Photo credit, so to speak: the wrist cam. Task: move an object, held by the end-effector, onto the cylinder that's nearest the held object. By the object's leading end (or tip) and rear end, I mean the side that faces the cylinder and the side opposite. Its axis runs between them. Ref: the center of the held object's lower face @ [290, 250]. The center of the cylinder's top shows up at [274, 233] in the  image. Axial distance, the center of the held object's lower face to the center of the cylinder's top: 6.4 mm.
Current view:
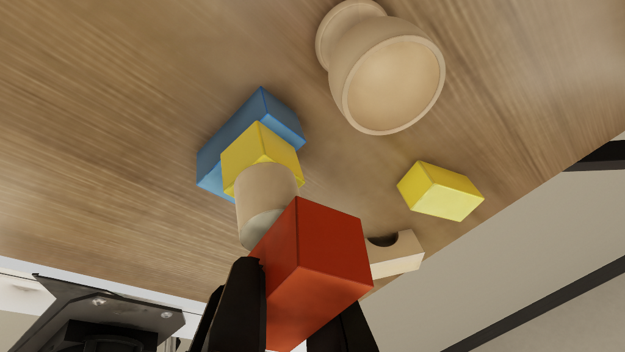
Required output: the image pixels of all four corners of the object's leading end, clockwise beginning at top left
[295, 194], [361, 218], [287, 290], [230, 277]
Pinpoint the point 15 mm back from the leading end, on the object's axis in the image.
[291, 282]
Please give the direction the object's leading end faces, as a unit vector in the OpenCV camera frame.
[-0.07, -0.68, 0.73]
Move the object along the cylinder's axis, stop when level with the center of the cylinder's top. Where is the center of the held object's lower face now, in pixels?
[287, 238]
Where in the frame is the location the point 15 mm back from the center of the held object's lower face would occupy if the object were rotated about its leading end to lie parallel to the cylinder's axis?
[297, 281]
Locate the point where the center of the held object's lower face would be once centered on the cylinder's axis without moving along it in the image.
[277, 245]
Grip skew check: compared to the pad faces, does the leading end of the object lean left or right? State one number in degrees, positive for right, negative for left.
-0.4
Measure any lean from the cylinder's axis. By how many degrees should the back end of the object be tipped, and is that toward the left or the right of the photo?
9.6°, toward the right.
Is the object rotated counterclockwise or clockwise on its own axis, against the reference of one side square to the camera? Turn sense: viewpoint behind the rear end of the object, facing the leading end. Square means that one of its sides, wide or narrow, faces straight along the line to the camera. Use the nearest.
Clockwise
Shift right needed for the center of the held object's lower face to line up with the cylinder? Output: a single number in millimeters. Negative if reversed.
-5
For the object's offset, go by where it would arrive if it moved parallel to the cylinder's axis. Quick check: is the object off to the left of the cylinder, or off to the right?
It's off to the right.
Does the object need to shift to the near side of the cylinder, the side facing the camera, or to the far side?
near
